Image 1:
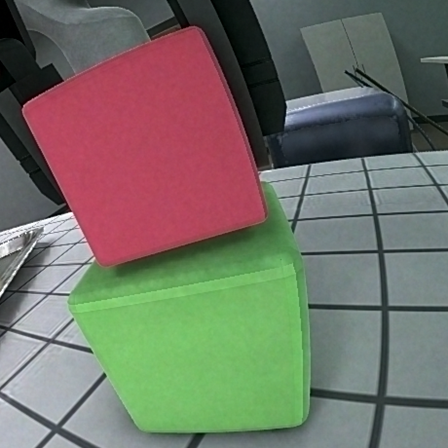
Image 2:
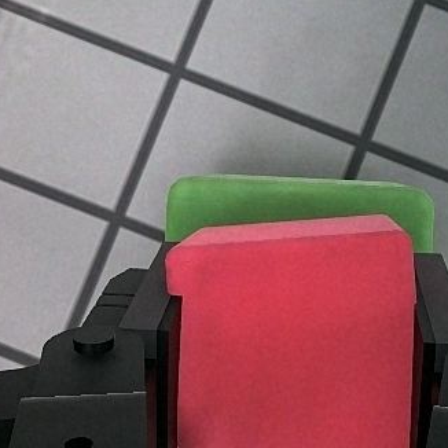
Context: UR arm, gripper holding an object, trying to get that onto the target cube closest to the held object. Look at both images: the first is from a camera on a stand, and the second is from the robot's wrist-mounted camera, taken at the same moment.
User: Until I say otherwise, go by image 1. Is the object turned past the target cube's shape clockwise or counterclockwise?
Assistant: counterclockwise
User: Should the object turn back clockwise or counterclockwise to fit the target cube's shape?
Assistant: clockwise
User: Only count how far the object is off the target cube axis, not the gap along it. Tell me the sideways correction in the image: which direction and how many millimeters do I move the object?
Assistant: Left, 1.0 mm
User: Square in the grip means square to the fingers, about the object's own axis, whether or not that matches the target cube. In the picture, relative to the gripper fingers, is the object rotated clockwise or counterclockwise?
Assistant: It's rotated counterclockwise.
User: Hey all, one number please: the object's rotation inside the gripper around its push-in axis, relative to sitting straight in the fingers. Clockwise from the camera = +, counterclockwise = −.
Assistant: -6.7°
